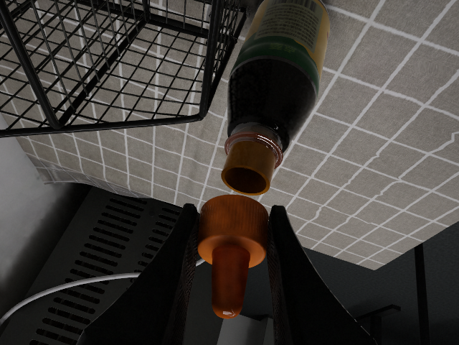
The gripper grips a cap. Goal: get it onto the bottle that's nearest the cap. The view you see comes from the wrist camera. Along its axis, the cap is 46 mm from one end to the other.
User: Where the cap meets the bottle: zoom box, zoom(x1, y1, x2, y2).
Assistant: zoom(90, 100, 300, 310)
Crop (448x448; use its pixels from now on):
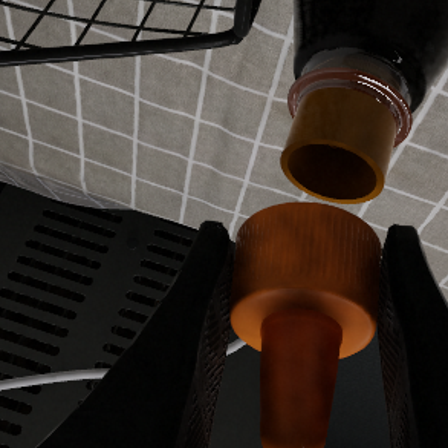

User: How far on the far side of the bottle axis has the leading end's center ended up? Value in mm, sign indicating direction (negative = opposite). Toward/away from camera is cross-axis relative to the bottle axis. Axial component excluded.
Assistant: 0.2

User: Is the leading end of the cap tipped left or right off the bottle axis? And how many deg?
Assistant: Left, 9°

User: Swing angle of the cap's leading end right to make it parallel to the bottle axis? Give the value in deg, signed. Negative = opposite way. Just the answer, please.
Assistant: 9

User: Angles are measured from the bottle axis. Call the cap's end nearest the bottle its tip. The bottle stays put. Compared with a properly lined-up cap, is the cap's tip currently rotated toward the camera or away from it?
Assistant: The tip is rotated 9° away from the camera.
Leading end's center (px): x=308, y=247
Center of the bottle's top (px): x=331, y=173
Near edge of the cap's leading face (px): x=319, y=201
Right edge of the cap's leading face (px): x=379, y=259
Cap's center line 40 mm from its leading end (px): x=292, y=429
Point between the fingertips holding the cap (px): x=305, y=255
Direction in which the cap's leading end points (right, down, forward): [0.08, -0.72, 0.69]

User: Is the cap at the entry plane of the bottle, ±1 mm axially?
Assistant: No
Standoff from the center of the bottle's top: 20.1 mm
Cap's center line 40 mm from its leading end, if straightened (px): x=254, y=431
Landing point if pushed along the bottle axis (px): x=330, y=173
